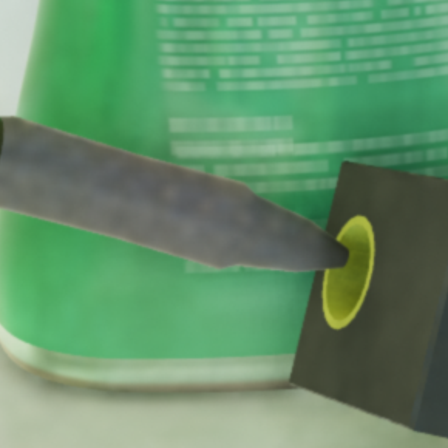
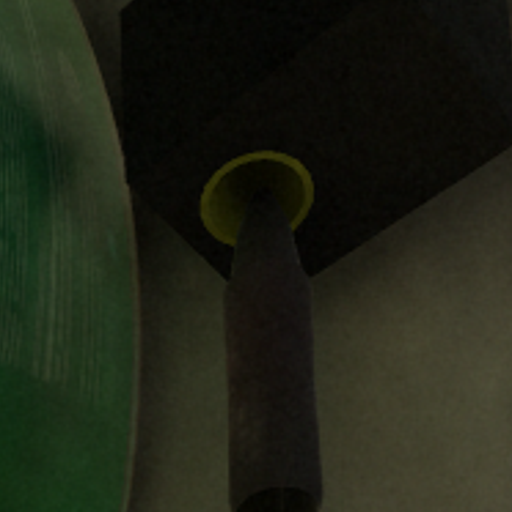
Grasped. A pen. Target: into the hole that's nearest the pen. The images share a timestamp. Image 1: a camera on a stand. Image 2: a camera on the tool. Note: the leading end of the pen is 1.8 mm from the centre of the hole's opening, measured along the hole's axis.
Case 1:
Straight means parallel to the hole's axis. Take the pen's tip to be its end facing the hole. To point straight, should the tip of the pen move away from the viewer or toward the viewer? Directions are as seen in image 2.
toward
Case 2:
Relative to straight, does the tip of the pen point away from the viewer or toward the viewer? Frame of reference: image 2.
away
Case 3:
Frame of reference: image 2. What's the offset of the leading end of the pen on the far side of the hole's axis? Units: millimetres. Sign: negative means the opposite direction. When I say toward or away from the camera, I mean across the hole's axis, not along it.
-2.4
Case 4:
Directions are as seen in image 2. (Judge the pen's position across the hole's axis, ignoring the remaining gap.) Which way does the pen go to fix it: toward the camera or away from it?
Away from the camera, 2.4 mm.
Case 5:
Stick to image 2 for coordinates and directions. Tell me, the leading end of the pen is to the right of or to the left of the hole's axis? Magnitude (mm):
Right, 0.7 mm
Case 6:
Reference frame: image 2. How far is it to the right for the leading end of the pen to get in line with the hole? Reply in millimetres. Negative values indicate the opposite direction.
-0.7
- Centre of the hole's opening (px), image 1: (348, 272)
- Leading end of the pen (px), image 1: (344, 257)
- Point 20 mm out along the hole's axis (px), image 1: (202, 237)
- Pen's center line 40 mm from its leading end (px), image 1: (48, 174)
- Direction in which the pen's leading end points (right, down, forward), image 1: [0.90, 0.25, 0.37]
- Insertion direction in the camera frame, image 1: [0.91, 0.22, 0.36]
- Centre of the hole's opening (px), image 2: (256, 201)
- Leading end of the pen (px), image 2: (262, 195)
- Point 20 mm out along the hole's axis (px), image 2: (264, 331)
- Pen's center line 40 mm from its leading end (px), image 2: (274, 459)
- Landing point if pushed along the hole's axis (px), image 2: (261, 184)
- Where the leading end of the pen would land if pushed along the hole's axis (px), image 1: (357, 260)
